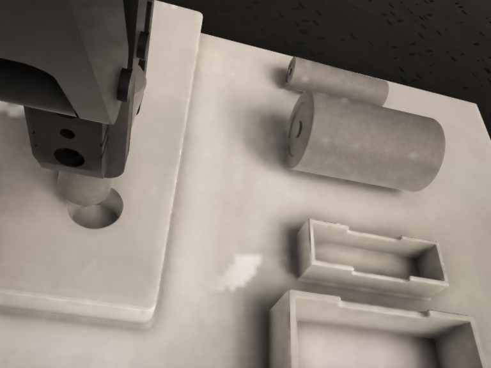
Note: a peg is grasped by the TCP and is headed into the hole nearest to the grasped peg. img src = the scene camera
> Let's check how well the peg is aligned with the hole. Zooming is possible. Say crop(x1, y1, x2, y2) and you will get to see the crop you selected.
crop(40, 120, 180, 260)
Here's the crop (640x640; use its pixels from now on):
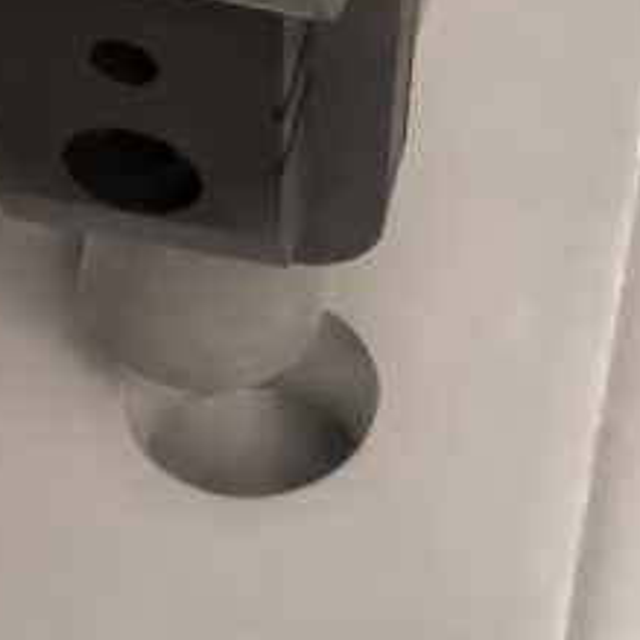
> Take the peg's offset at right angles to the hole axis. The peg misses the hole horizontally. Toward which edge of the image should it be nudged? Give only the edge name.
right
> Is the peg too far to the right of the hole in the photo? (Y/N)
N
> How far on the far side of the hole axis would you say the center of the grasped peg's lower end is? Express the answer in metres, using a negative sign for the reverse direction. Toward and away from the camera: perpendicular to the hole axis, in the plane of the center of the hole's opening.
0.006
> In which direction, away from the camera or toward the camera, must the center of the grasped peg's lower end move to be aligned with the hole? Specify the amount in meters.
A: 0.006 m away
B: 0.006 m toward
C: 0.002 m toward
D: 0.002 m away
B
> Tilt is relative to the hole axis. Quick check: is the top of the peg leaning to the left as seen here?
No.
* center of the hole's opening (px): (253, 388)
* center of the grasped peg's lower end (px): (202, 296)
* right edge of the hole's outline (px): (378, 384)
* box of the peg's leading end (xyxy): [78, 202, 320, 395]
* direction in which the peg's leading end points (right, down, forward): [-0.41, 0.54, 0.74]
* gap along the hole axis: 0.002 m
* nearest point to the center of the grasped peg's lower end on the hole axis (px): (253, 372)
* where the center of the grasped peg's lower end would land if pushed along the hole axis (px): (203, 313)
